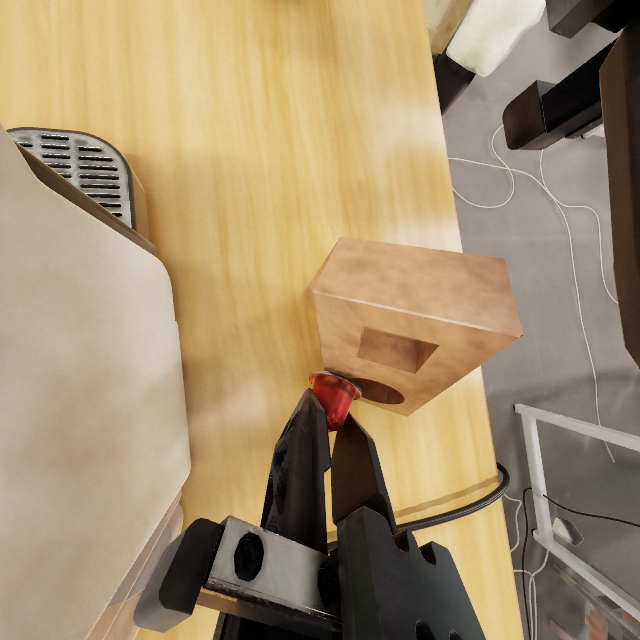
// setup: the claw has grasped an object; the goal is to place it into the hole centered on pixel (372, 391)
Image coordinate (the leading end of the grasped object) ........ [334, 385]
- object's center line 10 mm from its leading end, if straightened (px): [329, 399]
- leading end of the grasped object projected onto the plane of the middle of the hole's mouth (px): [336, 380]
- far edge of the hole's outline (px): [368, 399]
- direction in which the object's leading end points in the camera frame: [0.33, -0.72, 0.61]
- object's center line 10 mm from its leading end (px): [330, 399]
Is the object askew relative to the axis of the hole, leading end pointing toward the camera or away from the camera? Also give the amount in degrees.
6° away
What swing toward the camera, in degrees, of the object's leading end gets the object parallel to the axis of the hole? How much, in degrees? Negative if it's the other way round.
6
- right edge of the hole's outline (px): [403, 402]
